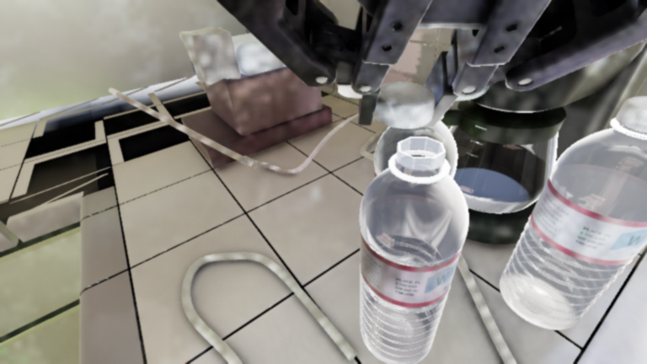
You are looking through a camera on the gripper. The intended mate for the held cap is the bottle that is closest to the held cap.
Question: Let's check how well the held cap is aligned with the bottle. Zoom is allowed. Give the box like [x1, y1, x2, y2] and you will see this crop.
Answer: [320, 40, 490, 210]
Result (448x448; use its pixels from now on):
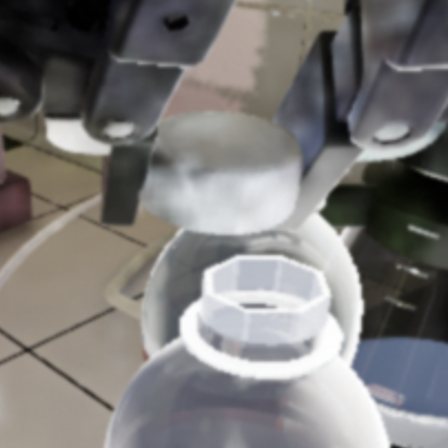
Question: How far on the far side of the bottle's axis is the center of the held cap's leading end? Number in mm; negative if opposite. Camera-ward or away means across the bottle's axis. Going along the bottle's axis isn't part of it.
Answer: 5
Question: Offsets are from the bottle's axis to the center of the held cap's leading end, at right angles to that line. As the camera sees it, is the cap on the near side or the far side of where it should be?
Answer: the far side
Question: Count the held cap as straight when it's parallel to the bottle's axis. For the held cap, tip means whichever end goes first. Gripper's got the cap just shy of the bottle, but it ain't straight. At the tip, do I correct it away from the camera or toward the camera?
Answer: Toward
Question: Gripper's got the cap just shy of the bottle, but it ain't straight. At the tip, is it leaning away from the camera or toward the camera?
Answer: Away
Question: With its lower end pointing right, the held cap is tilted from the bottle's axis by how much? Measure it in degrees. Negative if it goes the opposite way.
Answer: -5
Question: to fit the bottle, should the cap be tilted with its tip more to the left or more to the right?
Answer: right
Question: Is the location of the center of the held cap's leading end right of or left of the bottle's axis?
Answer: left
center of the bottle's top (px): (265, 282)
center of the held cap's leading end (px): (213, 195)
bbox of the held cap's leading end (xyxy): [136, 161, 293, 236]
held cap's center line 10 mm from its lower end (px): (223, 146)
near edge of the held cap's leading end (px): (205, 234)
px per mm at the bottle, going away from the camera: 2.5
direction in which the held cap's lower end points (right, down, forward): [0.01, 0.75, 0.67]
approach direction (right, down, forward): [0.08, 0.80, 0.59]
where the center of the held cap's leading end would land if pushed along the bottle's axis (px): (207, 265)
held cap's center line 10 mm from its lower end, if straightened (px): (218, 145)
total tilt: 7 deg
